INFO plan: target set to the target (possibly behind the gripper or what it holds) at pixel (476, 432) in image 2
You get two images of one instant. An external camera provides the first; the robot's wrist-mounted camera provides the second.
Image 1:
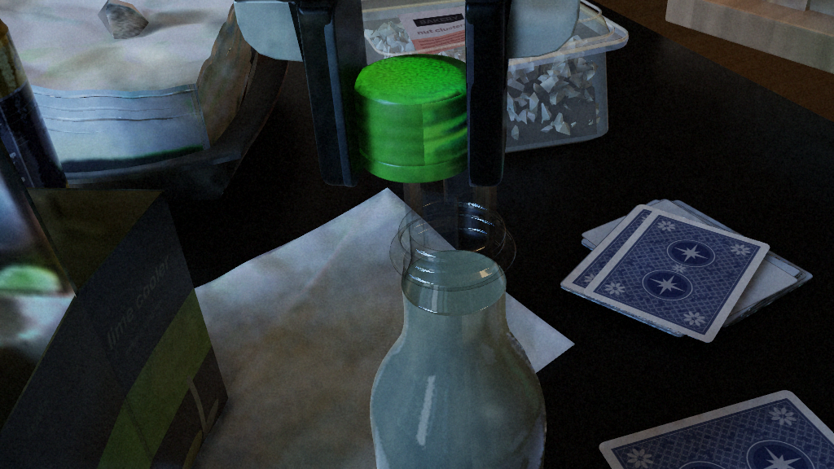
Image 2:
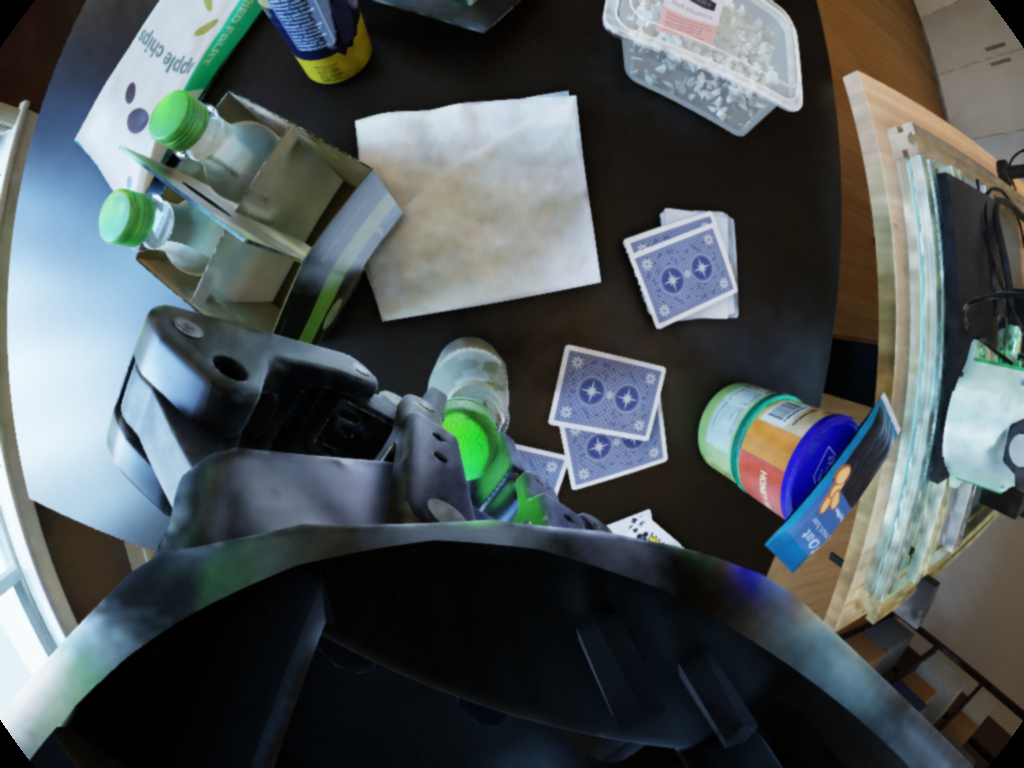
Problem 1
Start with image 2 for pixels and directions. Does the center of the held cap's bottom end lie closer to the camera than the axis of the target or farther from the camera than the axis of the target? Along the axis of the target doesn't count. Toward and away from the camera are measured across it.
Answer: Closer
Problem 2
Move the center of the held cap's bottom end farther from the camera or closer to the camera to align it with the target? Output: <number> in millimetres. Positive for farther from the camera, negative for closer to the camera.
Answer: +2.6
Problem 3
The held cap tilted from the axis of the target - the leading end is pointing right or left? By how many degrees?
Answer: 1° left
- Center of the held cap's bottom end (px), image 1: (418, 153)
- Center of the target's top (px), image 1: (449, 172)
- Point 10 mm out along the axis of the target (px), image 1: (448, 131)
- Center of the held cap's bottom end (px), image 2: (460, 431)
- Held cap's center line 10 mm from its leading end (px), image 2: (461, 440)
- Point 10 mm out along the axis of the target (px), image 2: (477, 441)
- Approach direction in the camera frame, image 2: [-0.12, -0.18, 0.98]
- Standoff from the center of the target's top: 5.7 mm
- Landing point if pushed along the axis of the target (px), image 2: (460, 427)
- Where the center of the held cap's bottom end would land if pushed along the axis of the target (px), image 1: (420, 176)
